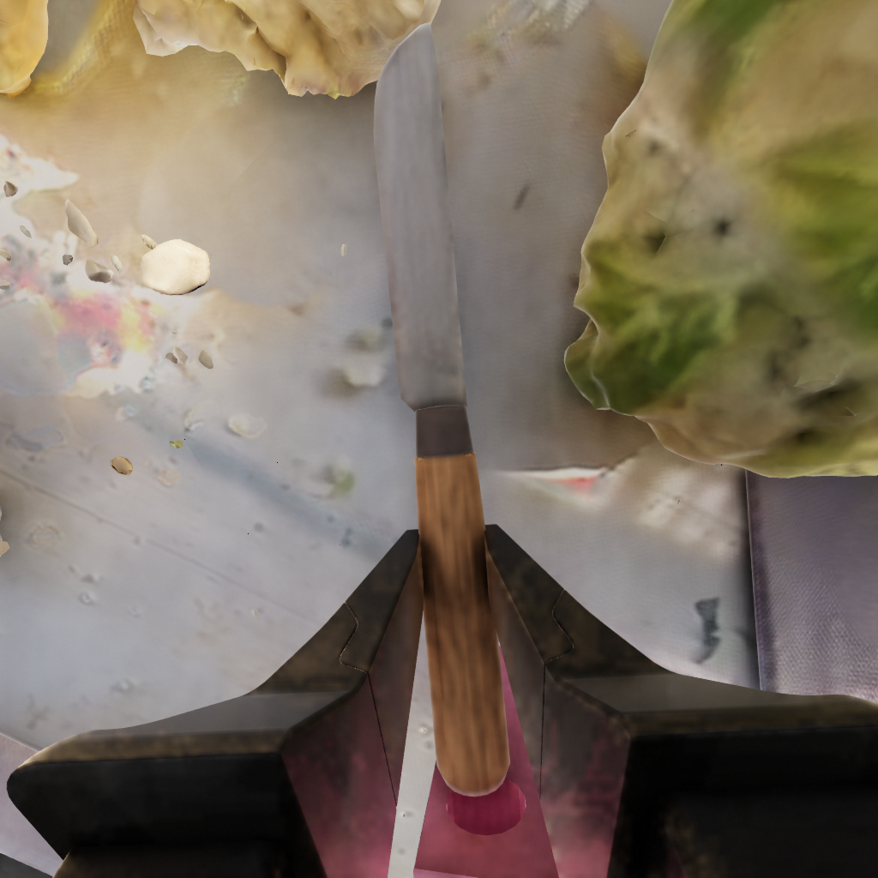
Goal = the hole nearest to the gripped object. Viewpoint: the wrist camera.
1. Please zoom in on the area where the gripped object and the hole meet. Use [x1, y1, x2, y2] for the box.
[300, 518, 660, 878]
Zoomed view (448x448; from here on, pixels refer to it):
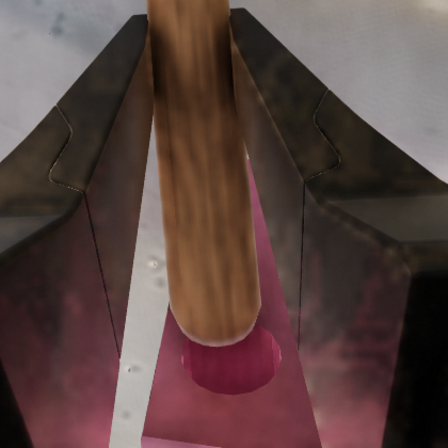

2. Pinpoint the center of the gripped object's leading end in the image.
(217, 321)

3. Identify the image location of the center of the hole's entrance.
(230, 353)

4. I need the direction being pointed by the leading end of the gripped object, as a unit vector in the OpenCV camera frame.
[0.10, 0.99, 0.10]

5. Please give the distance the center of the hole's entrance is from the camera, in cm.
14.9 cm

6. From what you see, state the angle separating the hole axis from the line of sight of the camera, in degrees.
41

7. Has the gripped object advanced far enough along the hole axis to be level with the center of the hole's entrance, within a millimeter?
no

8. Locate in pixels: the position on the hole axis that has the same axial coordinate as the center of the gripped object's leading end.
(229, 341)

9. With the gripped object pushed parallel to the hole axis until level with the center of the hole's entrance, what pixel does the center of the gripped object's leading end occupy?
(218, 332)

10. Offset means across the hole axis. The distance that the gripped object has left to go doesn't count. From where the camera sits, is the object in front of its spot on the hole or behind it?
behind

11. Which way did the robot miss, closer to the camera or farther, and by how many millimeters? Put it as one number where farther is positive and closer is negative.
+4.9 mm

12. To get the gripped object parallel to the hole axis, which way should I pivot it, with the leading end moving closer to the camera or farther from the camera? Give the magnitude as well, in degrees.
1 degree closer

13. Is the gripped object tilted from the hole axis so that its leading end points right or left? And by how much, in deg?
0 degrees
